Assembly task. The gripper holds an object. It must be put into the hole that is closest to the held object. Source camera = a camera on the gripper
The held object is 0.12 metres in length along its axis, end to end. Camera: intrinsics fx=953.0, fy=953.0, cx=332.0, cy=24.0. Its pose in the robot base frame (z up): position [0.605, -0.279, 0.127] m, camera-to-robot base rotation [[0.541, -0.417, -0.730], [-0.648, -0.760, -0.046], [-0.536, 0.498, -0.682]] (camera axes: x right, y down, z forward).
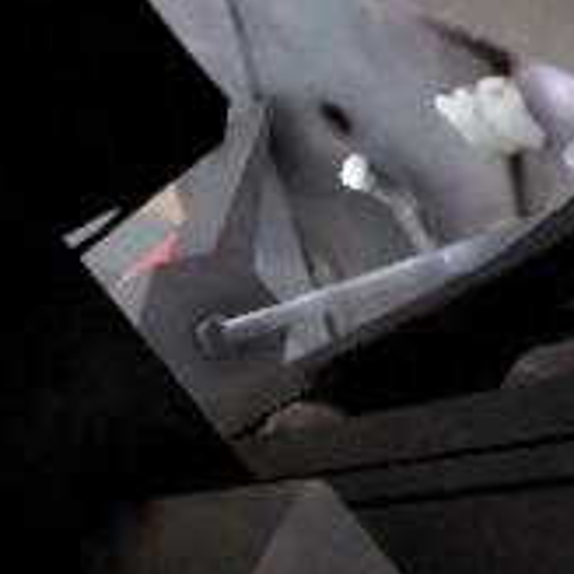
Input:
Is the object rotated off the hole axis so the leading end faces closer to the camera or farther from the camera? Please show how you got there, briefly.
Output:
If it were straight, the object would be seen about 28° from end-on
It's seen about 33° from end-on
Its rear end leans 33 - 28 = 5° farther from the camera, so its leading end points closer to the camera
=> closer
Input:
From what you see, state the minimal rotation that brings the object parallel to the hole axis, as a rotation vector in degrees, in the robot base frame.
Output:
[0, -3, 3]
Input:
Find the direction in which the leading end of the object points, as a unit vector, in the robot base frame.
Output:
[-1.00, 0.05, 0.06]
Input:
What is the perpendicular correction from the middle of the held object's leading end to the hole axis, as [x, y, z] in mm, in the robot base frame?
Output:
[0.0, -0.2, -0.6]
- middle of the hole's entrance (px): (214, 337)
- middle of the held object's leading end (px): (213, 338)
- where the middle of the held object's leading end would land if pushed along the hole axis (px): (211, 338)
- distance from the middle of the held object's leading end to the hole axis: 0.6 mm
